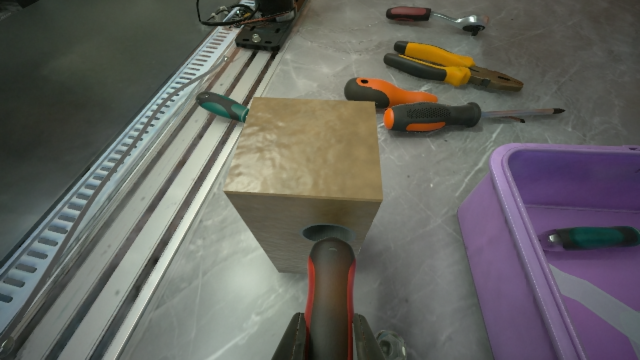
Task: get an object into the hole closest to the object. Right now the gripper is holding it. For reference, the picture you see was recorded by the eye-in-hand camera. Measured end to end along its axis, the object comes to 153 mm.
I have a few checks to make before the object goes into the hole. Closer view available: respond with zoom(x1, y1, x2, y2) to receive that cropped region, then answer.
zoom(210, 150, 410, 350)
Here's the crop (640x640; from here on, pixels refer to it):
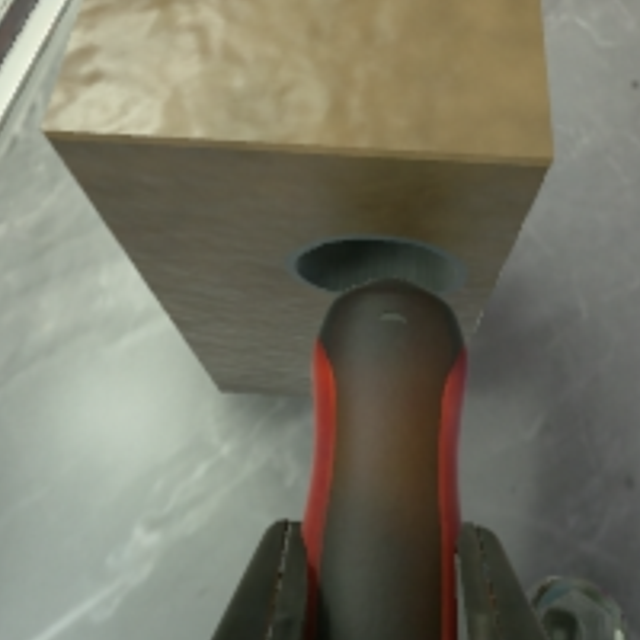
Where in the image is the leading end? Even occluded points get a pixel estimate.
(393, 284)
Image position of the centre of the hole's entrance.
(376, 271)
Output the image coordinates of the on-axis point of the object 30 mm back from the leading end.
(381, 539)
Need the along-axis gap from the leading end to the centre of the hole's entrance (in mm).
2.6 mm
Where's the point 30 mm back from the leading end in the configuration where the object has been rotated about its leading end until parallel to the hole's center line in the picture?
(383, 540)
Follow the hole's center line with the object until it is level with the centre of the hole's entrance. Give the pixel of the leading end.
(393, 266)
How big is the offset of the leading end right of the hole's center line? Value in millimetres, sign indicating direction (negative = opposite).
2.4
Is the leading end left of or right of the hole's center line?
Right
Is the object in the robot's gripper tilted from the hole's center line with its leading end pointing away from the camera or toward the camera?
Toward
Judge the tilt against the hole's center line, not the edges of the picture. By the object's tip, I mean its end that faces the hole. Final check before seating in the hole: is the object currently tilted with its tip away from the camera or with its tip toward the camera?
It is tilted with its tip 6.3° toward the camera.
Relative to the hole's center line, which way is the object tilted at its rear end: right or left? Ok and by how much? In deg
Left, 0.4 deg
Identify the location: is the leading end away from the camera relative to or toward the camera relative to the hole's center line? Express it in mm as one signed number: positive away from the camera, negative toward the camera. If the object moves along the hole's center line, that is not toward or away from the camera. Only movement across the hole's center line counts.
-2.3
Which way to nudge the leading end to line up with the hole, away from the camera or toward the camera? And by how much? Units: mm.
Away, 2.3 mm
